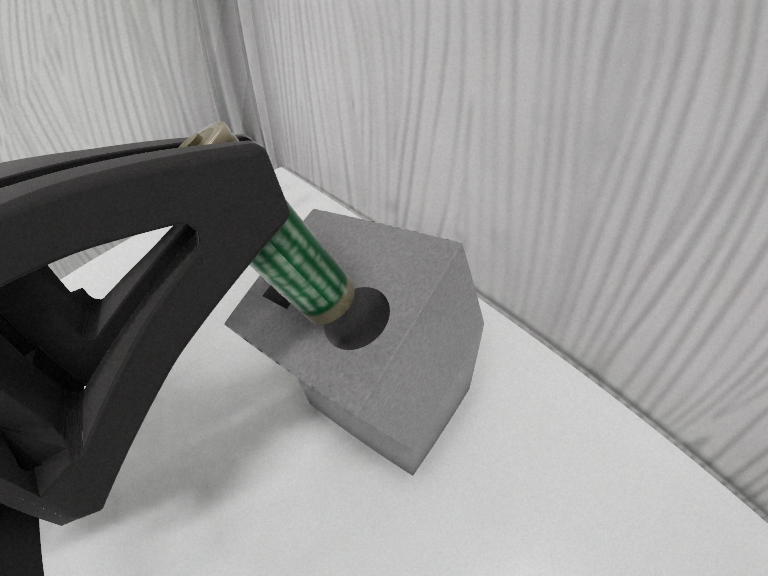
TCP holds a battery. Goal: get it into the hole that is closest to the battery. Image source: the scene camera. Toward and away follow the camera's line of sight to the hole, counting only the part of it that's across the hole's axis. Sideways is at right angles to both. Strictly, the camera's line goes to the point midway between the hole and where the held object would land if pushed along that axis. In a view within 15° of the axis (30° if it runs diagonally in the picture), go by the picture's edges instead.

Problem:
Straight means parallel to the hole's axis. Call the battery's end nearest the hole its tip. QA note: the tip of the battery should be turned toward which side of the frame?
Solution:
Left

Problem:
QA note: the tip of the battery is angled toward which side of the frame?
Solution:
Right

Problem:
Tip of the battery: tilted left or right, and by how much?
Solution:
Right by 2°

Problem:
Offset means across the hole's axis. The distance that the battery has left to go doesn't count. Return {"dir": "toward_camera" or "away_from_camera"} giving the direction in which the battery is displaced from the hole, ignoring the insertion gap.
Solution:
{"dir": "away_from_camera"}

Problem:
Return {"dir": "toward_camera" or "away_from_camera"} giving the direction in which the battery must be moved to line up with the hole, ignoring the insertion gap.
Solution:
{"dir": "toward_camera"}

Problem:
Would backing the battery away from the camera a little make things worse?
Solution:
Yes

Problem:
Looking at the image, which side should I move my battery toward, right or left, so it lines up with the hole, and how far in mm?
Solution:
Right, 2.0 mm
